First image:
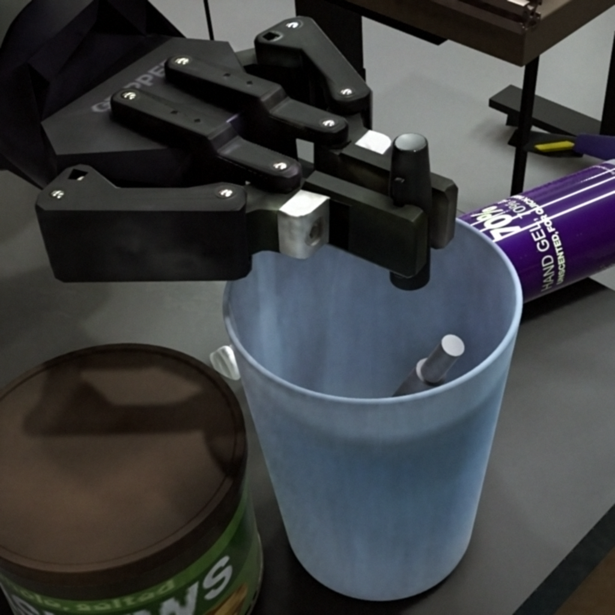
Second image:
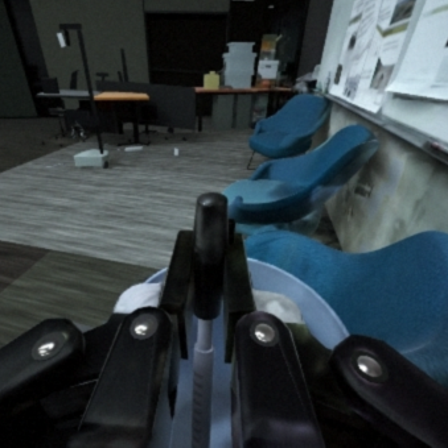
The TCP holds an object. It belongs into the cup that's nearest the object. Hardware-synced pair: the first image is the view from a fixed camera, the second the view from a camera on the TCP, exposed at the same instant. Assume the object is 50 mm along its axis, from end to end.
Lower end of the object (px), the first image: (410,277)
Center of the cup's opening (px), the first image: (370,291)
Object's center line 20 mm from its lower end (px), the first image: (410,226)
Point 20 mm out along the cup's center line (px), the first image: (369,240)
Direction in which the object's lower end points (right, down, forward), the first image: [0.07, 0.72, 0.69]
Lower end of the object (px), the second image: (206,307)
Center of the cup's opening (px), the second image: (229,331)
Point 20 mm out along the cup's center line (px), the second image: (233,294)
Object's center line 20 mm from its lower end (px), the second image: (208,270)
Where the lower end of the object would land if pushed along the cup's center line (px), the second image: (206,311)
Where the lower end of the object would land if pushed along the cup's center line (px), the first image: (410,283)

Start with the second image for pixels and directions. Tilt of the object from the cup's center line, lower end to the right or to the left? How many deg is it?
Left, 1°

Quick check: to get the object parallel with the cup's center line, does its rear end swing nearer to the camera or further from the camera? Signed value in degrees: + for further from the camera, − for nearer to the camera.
-1

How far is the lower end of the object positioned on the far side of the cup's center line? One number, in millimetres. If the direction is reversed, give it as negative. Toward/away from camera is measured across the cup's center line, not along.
+8.0

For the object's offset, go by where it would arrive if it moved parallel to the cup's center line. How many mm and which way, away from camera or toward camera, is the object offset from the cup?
8.0 mm away from the camera.
